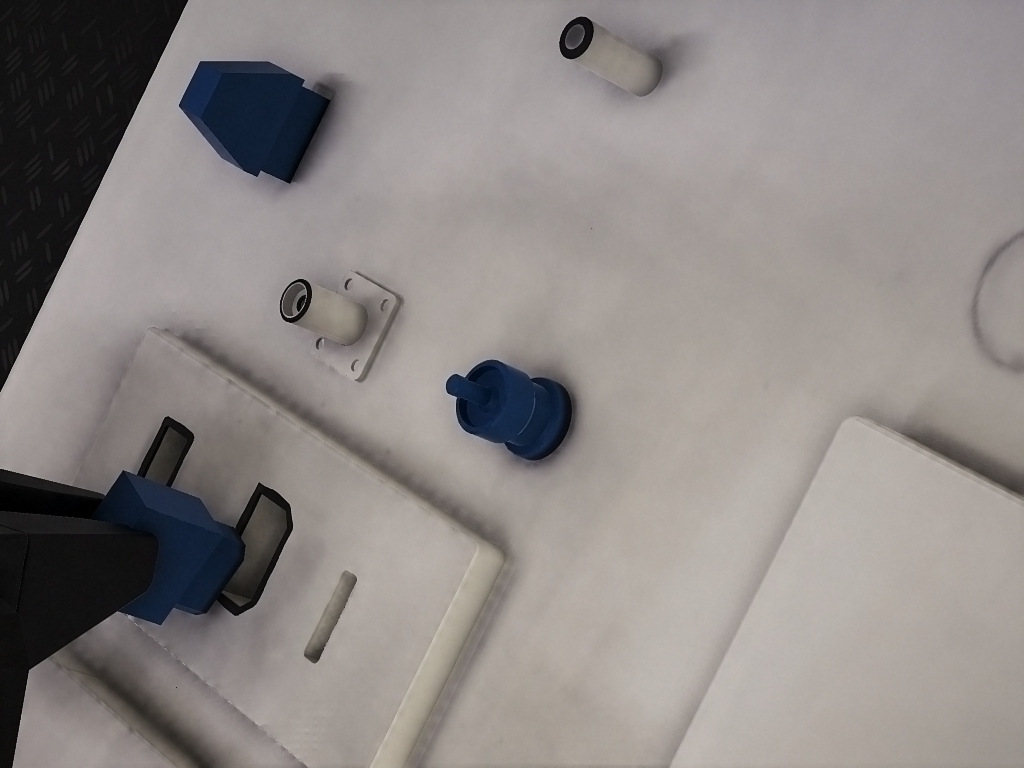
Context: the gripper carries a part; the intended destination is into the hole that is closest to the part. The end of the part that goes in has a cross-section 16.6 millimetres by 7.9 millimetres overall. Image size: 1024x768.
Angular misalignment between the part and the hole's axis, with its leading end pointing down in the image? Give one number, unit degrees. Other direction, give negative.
+1

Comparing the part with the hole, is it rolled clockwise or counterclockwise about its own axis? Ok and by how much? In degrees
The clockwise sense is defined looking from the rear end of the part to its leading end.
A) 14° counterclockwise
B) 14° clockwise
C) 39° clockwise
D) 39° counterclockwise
B

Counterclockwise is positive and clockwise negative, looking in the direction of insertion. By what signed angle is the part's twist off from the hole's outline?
-14°

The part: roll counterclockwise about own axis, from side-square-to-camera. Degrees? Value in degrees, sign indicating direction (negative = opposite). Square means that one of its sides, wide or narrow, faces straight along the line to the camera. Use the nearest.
-25

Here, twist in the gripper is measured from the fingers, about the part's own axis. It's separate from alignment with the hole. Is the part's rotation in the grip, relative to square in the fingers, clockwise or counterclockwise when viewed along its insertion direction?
Clockwise

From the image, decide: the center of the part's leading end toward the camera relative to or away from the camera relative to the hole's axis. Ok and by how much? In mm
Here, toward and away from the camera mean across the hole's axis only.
5.3 mm away

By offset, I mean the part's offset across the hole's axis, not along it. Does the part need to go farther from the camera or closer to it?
Closer to the camera, by 5.3 mm.

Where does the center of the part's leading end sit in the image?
(217,574)

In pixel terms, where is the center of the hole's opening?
(252,551)

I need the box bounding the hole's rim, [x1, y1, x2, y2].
[212, 491, 293, 612]

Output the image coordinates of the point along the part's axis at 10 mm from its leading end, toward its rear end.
(175,559)

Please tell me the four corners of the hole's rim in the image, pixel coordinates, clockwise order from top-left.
(259,491), (293,515), (245,612), (212,587)

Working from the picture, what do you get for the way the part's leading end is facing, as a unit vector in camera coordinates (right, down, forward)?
[0.69, 0.31, 0.65]

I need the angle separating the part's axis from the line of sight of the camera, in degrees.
53

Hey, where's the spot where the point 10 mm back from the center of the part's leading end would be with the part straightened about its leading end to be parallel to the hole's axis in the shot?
(175,560)

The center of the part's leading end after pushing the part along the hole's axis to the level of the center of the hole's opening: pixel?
(225,577)

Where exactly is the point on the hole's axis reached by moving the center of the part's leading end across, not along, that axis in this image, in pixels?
(244,549)
